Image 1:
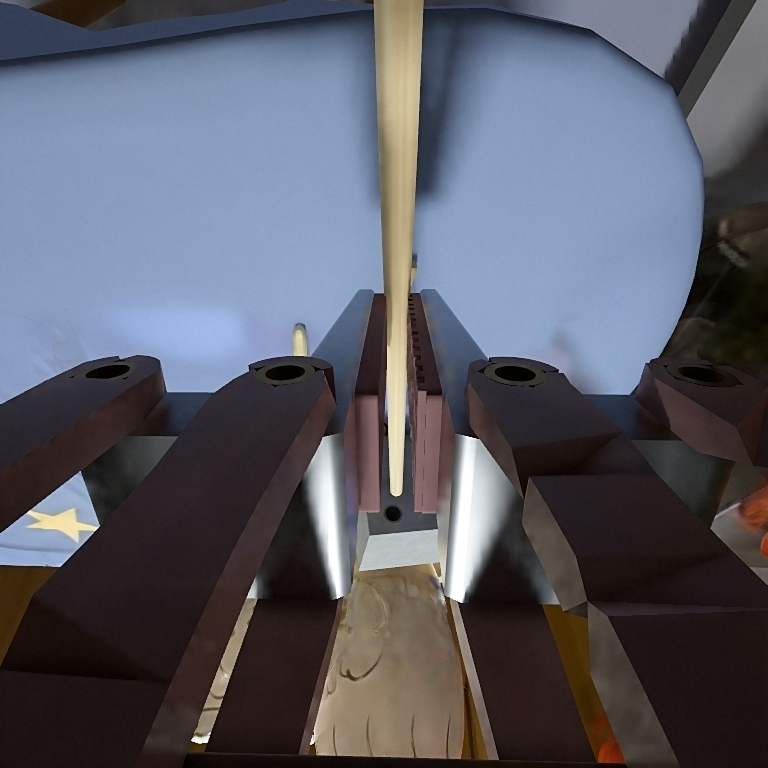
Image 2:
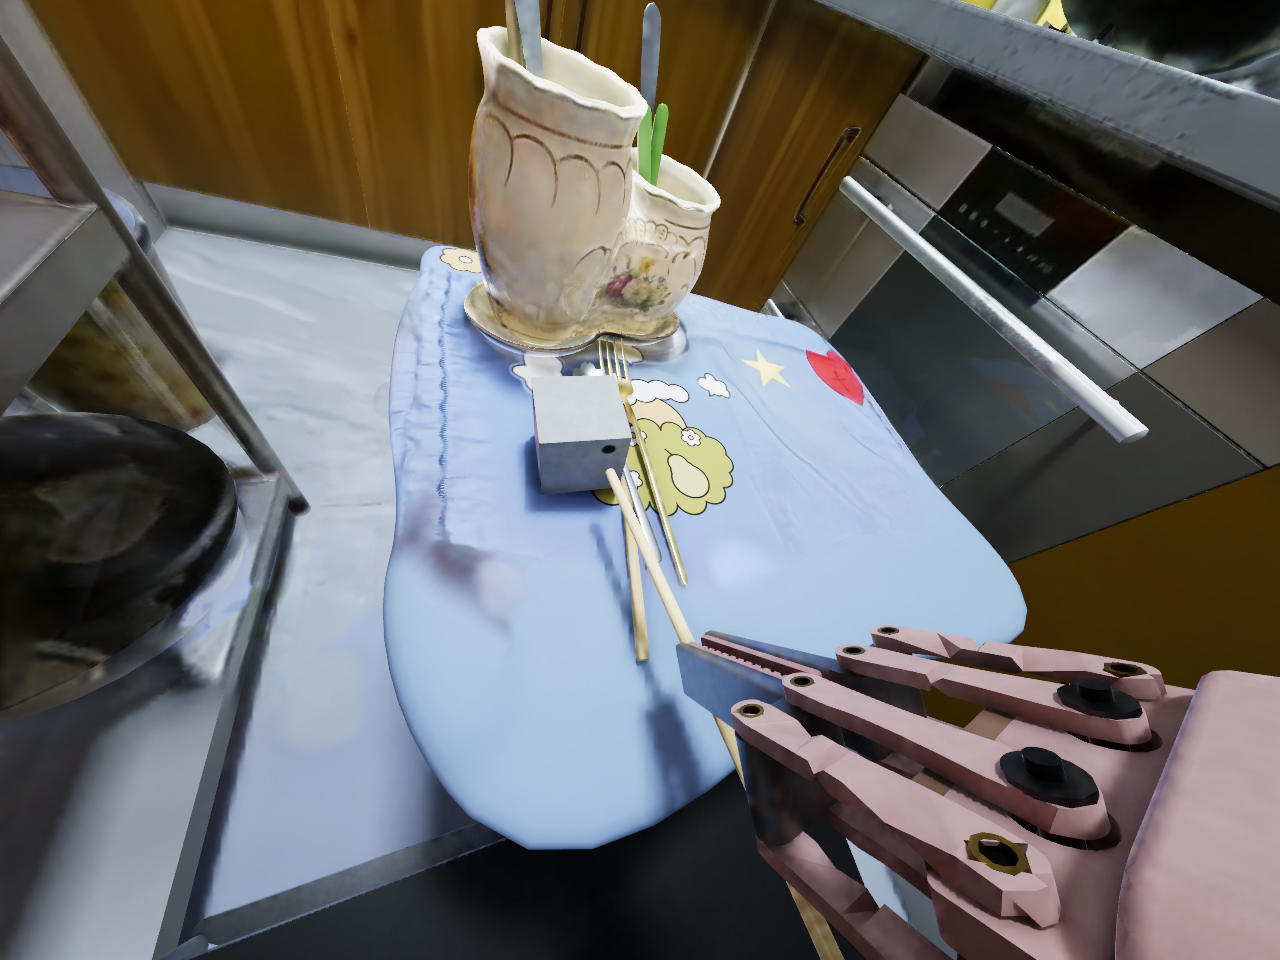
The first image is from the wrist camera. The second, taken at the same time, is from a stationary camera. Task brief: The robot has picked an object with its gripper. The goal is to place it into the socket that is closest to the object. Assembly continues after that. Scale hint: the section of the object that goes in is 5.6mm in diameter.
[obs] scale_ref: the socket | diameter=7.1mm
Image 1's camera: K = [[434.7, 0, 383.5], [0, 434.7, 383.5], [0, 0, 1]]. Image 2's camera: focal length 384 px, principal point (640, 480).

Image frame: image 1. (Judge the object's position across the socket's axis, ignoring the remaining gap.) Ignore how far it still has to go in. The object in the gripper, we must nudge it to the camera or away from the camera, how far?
To the camera, 5.8 mm.
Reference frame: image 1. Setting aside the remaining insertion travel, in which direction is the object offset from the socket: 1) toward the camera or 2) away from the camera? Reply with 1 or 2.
2
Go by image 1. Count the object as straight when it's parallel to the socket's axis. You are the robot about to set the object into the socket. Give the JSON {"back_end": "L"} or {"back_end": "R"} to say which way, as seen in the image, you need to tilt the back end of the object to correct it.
{"back_end": "R"}
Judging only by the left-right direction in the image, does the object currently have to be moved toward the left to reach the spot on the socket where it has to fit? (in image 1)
No
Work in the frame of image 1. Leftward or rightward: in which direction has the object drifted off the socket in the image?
Leftward
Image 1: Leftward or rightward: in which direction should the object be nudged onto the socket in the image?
Rightward
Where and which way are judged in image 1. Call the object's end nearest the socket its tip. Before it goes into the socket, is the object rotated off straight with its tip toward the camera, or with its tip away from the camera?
It's rotated with its tip away from the camera.
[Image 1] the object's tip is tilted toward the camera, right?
no
